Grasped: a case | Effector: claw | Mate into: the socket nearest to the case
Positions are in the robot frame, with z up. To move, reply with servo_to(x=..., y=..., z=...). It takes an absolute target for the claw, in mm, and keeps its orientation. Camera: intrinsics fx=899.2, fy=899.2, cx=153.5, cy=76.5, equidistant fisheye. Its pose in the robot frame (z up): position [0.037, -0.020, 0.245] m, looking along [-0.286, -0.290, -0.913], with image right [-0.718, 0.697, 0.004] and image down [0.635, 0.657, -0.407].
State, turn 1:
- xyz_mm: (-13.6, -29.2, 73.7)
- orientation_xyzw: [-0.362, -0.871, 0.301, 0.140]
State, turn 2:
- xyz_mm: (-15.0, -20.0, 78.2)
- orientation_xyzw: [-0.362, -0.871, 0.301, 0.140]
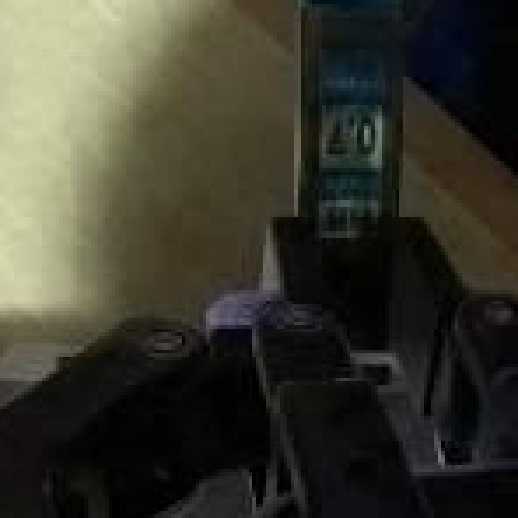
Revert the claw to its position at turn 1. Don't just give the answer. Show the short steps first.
Now at (-15.0, -20.0, 78.2)
Move by (1.4, -9.2, -4.5)
x: -15.0 + 1.4 = -13.6
y: -20.0 - 9.2 = -29.2
z: 78.2 - 4.5 = 73.7
Answer: servo_to(x=-13.6, y=-29.2, z=73.7)
